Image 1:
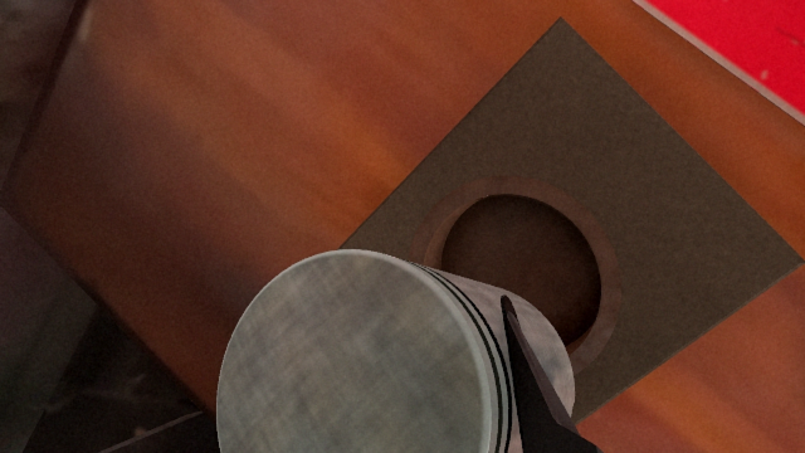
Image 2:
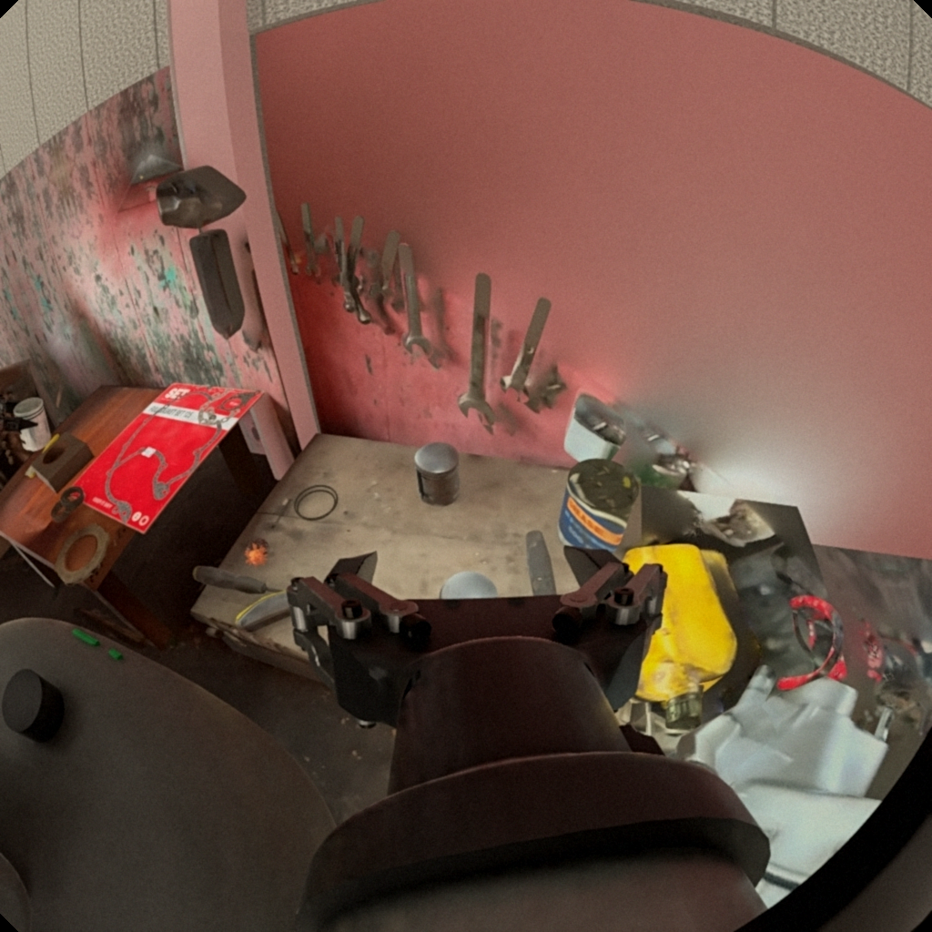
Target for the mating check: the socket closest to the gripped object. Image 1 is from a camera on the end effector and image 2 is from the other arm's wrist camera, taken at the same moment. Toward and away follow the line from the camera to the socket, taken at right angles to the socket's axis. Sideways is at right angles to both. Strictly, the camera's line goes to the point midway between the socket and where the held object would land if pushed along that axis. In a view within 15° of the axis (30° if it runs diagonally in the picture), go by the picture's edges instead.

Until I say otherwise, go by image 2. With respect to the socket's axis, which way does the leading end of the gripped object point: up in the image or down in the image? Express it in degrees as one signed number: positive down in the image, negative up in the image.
15.6

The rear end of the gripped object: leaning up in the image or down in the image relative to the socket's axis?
up

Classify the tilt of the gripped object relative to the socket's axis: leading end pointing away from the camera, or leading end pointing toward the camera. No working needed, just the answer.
away

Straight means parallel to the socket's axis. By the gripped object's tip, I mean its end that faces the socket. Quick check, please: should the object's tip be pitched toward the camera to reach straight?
Yes

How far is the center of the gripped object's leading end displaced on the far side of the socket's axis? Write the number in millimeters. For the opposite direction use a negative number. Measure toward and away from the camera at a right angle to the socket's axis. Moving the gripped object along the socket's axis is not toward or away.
14.0

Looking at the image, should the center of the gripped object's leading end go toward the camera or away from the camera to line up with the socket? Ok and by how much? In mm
toward, 14.0 mm
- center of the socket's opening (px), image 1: (506, 284)
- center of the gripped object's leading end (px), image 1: (470, 386)
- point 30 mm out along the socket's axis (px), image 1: (478, 308)
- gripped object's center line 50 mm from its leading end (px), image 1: (386, 398)
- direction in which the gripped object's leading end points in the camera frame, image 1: [0.43, 0.17, 0.89]
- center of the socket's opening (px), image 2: (54, 452)
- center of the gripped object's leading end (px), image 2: (37, 442)
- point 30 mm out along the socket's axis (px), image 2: (46, 439)
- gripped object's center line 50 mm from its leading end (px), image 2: (30, 416)
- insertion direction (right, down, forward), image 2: [0.01, 0.73, 0.68]
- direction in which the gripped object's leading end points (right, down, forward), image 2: [-0.23, 0.81, 0.53]
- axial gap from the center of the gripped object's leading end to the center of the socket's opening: 32.1 mm
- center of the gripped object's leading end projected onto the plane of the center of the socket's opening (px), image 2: (46, 456)
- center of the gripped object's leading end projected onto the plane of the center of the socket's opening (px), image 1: (501, 350)

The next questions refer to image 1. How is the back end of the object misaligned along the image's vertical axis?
Tilted up
